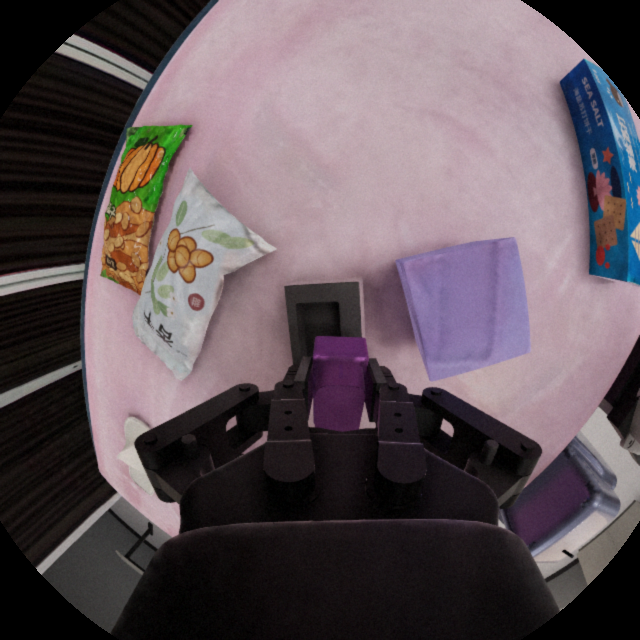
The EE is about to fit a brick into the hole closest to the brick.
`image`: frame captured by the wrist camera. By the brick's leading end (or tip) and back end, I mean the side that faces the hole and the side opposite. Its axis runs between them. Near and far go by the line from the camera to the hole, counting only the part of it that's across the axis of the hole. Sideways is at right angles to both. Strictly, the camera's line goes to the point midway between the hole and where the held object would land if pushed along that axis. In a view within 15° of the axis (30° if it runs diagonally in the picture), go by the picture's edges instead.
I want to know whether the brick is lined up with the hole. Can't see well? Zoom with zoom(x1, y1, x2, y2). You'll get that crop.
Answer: zoom(250, 270, 440, 460)
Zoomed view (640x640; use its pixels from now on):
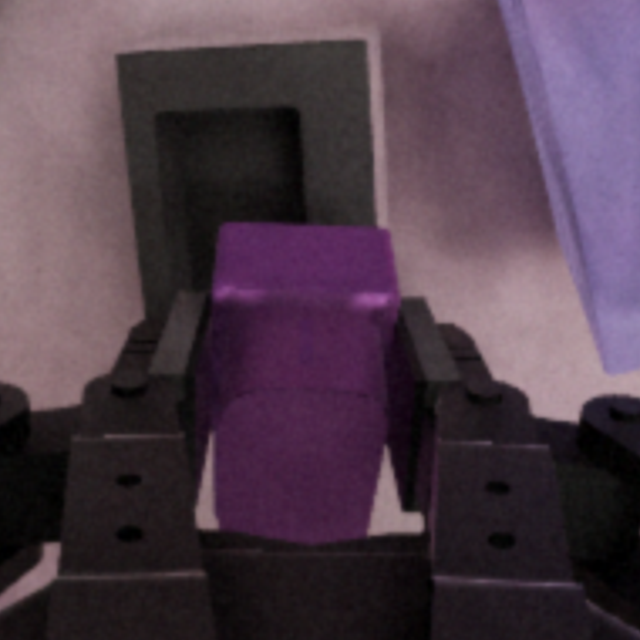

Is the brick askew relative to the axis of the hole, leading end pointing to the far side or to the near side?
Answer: Near side

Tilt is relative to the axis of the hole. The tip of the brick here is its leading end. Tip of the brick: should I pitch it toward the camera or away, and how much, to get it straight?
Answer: Away, 12°

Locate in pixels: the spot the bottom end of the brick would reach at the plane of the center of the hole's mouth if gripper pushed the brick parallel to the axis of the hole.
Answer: (311, 314)

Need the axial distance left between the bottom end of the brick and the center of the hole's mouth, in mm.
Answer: 21

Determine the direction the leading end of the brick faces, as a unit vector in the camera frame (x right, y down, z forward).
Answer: [0.05, -0.52, 0.85]

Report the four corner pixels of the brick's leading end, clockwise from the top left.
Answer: (219, 220), (392, 227), (356, 461), (219, 456)

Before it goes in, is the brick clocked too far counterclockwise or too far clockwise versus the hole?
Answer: clockwise

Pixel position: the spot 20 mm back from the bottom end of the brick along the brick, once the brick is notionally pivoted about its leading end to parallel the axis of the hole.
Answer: (277, 406)

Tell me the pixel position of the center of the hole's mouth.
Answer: (236, 256)

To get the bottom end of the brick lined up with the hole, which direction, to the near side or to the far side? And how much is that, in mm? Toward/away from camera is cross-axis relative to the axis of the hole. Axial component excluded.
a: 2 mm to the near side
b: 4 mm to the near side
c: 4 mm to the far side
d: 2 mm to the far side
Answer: b

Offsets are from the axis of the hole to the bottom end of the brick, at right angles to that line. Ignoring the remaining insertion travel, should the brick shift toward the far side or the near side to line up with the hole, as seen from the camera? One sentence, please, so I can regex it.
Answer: It should shift toward the near side.

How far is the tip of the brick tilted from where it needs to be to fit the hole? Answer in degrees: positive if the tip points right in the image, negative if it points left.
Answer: -15°

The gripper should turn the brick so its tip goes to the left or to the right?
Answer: So the tip goes to the right.

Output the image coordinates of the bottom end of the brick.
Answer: (296, 356)

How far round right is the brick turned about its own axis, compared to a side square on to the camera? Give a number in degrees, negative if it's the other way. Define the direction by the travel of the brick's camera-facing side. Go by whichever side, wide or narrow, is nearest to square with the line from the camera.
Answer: 3
